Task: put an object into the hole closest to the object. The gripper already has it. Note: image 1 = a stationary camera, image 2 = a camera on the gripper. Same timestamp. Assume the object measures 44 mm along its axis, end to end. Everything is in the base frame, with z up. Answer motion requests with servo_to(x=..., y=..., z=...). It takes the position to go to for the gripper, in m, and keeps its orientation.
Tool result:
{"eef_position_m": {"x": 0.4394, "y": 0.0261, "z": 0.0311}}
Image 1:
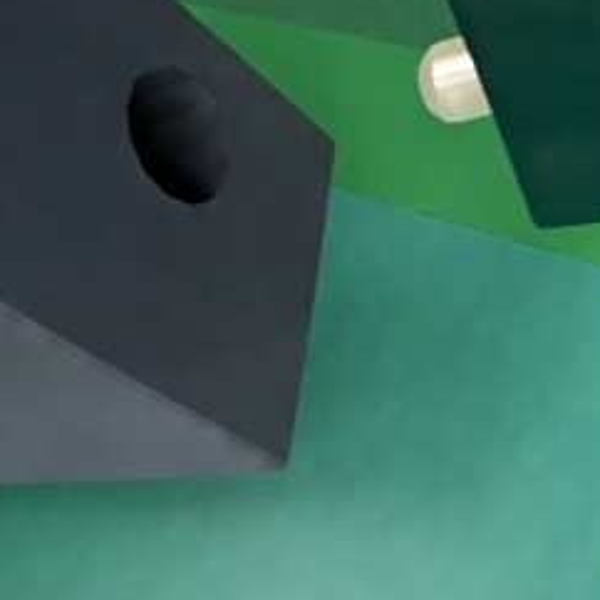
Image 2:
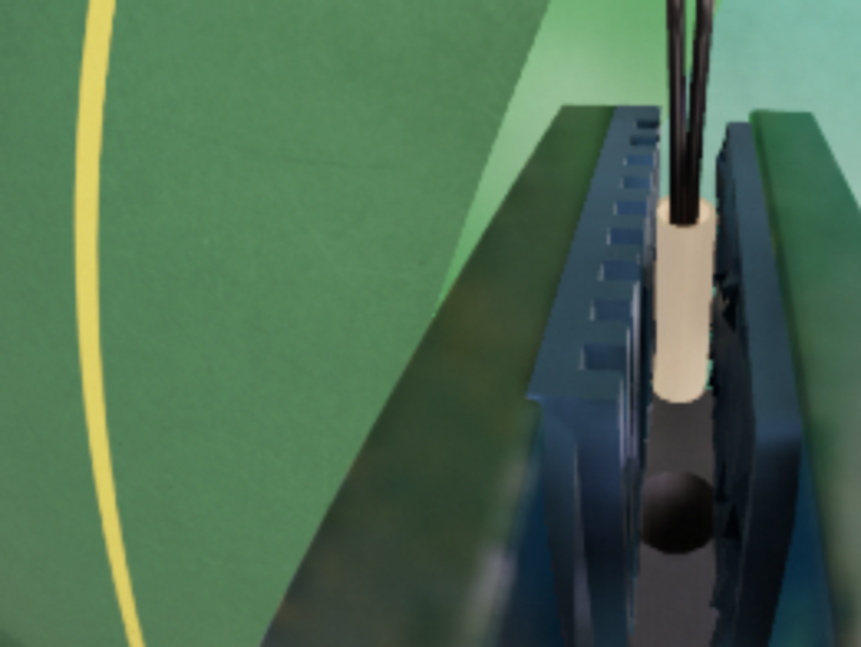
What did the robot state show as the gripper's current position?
{"x": 0.4394, "y": 0.0261, "z": 0.0311}
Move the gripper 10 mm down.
servo_to(x=0.4394, y=0.0261, z=0.0211)
